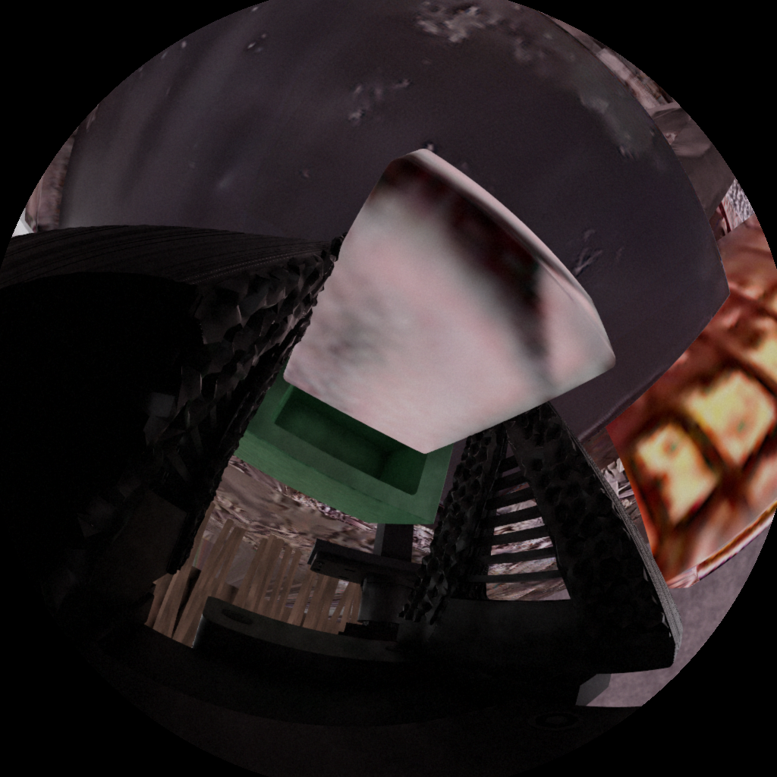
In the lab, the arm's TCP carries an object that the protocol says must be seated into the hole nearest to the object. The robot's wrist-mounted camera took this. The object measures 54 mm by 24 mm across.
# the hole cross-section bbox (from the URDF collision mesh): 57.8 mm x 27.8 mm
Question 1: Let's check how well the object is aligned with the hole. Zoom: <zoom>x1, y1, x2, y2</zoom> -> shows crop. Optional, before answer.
<zoom>190, 190, 660, 660</zoom>
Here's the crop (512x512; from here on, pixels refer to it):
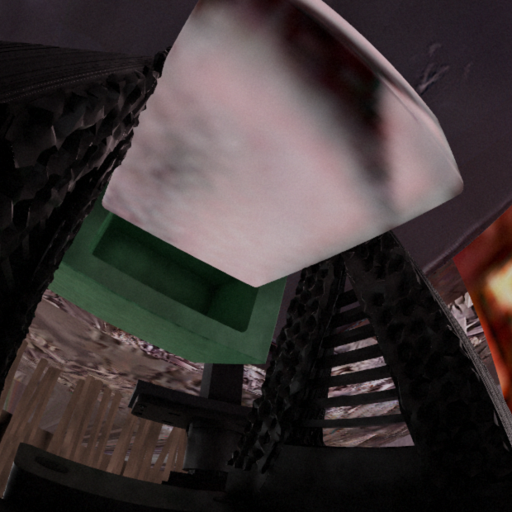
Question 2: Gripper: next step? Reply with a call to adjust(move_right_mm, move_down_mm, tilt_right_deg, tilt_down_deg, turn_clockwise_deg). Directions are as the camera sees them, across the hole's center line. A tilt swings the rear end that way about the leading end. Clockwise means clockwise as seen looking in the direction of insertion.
adjust(1.7, 9.9, -1, 1, 3)
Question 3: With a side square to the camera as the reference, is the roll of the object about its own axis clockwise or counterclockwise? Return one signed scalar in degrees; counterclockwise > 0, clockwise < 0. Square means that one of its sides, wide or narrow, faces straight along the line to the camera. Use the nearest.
22
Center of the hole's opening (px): (185, 260)
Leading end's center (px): (194, 220)
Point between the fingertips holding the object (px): (261, 148)
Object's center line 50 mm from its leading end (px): (306, 118)
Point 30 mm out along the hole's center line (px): (233, 225)
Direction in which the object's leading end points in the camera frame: [-0.48, 0.40, 0.78]
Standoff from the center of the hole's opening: 9.6 mm
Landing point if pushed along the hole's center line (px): (182, 231)
